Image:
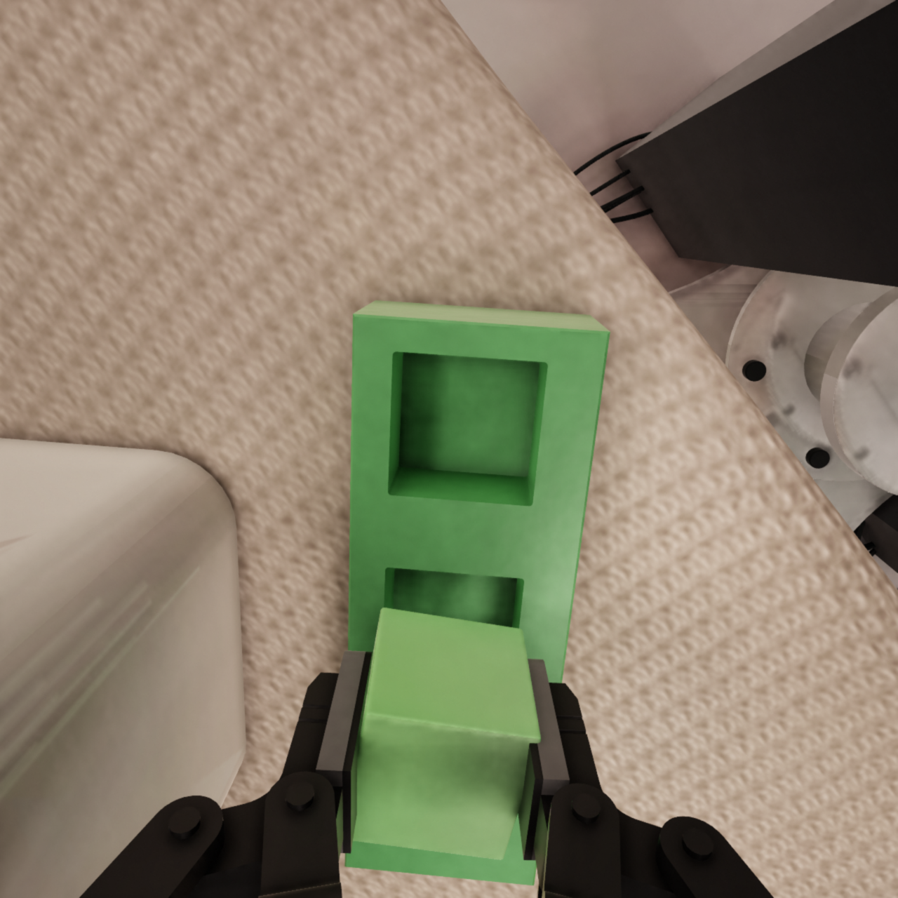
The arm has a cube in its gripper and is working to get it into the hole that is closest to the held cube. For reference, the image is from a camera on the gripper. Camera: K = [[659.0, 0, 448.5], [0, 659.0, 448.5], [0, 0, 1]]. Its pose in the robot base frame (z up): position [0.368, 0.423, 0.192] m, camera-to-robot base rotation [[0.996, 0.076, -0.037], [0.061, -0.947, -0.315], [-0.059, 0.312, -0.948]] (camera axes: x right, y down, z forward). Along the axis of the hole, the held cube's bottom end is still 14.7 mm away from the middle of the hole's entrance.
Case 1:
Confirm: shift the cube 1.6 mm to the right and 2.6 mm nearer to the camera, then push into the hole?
No. Swing the cube's back end 3.8° to the left and 3.3° nearer to the camera, pivoting on its leading end. Turn it 7.3° anticlockwise, as seen from its back end. Then make that move, and push it straight in.

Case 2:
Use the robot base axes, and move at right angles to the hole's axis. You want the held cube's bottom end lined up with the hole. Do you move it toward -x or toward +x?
+x

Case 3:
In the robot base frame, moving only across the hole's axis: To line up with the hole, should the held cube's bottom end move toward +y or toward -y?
+y

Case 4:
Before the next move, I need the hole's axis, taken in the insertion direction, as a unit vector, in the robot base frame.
[0.00, 0.00, -1.00]

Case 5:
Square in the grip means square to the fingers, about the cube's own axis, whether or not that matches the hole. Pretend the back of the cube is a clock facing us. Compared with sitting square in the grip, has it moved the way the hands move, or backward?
It has moved the way the hands move, 7.5°.

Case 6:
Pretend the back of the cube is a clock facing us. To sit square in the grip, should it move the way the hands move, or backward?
It should move backward, 7.5°.

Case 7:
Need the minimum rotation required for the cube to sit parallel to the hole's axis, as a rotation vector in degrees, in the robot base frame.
[-3, -4, 0]

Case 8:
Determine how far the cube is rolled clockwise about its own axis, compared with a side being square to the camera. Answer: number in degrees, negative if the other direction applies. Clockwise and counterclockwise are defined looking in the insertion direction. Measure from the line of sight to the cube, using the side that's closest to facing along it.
9.7
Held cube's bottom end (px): (439, 673)
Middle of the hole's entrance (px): (450, 632)
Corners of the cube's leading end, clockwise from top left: (381, 605), (523, 627), (493, 735), (361, 716)
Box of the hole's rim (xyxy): [381, 567, 524, 695]
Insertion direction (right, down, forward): [0.06, -0.31, 0.95]
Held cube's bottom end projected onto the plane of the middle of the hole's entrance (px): (443, 640)
